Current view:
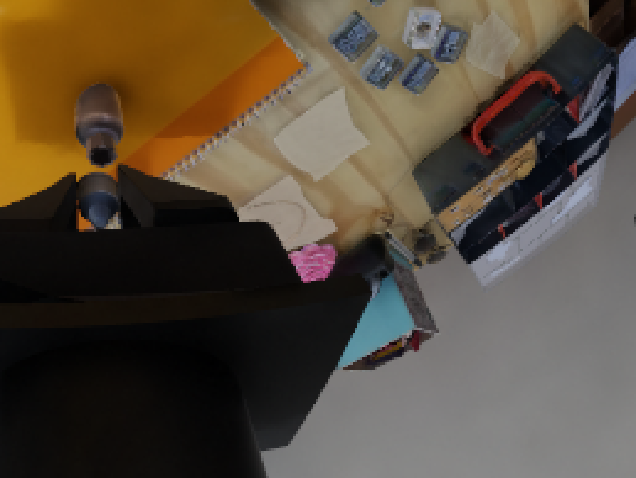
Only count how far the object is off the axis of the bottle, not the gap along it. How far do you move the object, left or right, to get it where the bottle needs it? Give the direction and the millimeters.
3.6 mm right
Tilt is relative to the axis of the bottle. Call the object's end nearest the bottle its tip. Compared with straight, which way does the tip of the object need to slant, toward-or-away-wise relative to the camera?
Toward the camera
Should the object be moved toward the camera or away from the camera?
toward the camera
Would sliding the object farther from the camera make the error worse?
Yes
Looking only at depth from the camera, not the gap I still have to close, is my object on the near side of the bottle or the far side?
It's on the far side.
